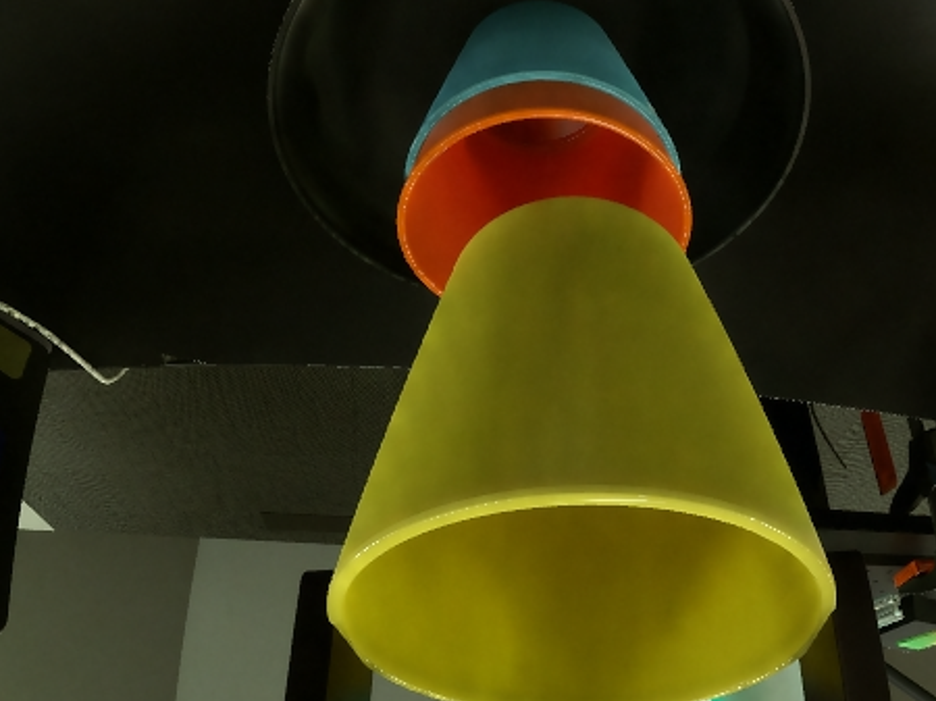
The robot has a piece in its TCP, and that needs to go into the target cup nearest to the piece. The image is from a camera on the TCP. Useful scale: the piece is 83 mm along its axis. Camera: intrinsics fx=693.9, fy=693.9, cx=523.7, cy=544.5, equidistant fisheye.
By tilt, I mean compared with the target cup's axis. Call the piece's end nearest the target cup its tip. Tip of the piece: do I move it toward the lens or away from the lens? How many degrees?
Toward the lens, 7.9°

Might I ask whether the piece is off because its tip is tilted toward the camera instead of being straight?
No

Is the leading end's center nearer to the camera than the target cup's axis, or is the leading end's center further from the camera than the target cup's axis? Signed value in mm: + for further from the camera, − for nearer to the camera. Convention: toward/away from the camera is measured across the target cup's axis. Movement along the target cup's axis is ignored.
-8.1

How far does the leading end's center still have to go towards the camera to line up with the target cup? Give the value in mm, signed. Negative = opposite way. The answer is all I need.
-8.1

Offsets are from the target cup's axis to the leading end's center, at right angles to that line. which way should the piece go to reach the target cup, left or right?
left

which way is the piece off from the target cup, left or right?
right
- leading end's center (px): (572, 296)
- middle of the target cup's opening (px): (544, 232)

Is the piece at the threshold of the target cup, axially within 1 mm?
no
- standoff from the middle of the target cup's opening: 32.4 mm
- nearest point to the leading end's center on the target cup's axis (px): (547, 321)
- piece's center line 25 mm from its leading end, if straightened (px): (577, 383)
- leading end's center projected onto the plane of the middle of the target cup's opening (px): (567, 208)
